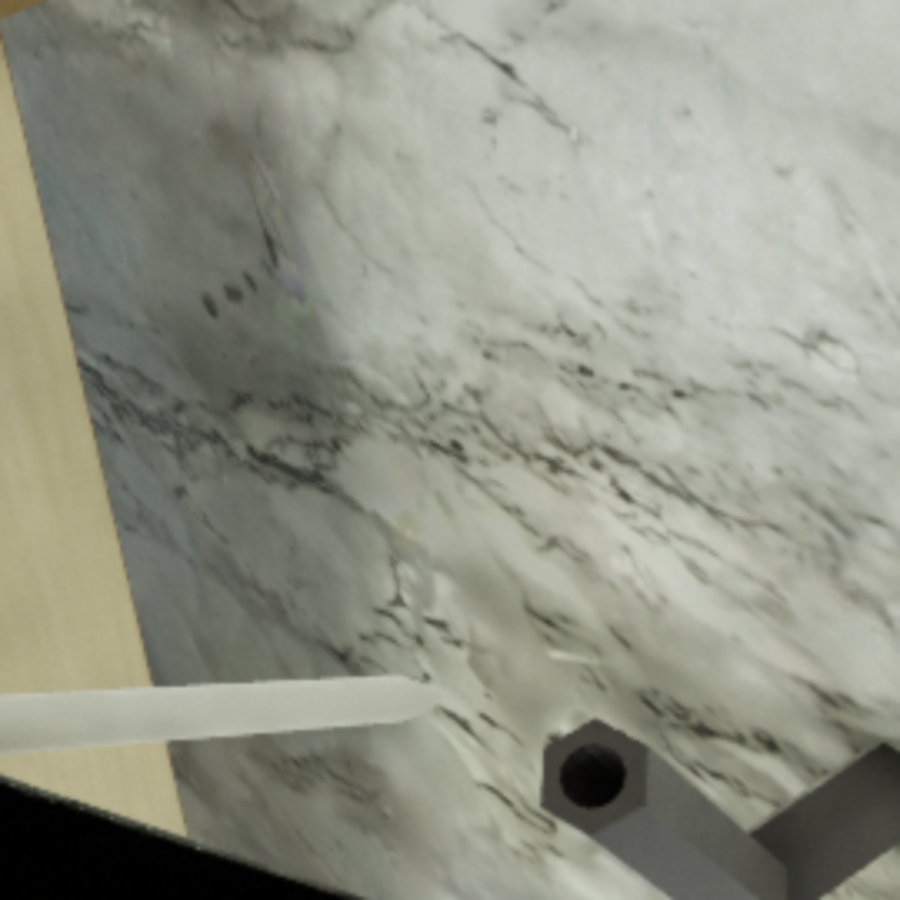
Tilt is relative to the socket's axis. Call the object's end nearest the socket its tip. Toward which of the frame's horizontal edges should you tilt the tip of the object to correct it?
Toward the bottom edge
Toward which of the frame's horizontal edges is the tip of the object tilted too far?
Toward the top edge
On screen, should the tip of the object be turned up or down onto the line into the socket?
down
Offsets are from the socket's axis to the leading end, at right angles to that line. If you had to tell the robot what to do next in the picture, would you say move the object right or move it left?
I'd say move it right.
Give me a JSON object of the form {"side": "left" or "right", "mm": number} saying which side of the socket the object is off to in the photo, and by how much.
{"side": "left", "mm": 3.4}
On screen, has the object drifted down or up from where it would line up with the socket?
Down
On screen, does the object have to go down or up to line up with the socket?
Up
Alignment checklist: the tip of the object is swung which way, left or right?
right
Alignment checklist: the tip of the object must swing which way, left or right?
left
